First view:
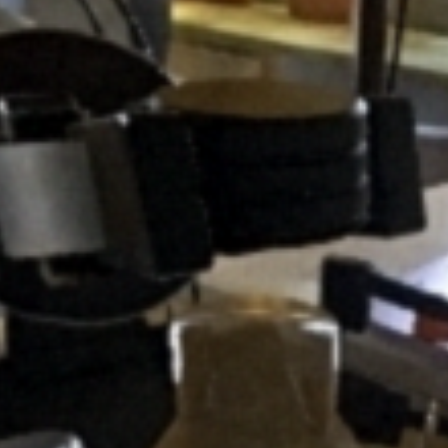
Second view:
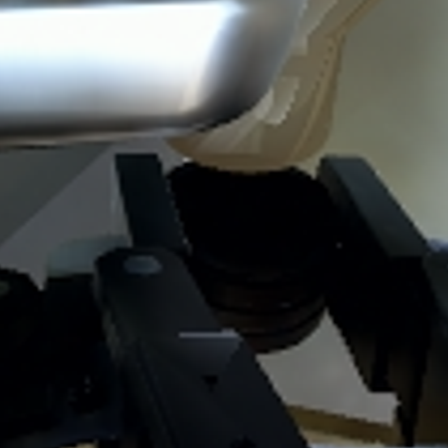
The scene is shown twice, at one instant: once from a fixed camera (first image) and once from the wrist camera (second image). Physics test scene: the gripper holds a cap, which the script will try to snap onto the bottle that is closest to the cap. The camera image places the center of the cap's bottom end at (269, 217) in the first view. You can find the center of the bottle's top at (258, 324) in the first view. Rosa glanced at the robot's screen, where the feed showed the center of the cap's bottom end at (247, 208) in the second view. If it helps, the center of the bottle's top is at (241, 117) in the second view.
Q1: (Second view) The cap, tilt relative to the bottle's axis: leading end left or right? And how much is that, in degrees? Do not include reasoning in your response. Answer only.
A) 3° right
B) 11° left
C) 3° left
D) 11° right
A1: A

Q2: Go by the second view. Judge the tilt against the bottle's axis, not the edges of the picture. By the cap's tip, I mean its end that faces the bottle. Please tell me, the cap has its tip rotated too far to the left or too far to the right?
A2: Too far to the right.

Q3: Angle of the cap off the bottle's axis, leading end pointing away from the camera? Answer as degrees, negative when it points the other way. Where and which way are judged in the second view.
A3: 2

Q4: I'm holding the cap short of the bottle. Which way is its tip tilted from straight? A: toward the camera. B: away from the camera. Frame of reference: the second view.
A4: B
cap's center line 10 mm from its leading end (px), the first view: (264, 152)
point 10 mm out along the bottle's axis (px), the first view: (257, 266)
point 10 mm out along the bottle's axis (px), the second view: (237, 170)
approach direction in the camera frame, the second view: [-0.07, -0.80, -0.60]
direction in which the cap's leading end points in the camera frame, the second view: [0.00, -0.81, -0.59]
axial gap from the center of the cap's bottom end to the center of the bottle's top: 17.9 mm
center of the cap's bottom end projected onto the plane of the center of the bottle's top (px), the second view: (256, 117)
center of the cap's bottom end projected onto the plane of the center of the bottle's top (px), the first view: (270, 322)
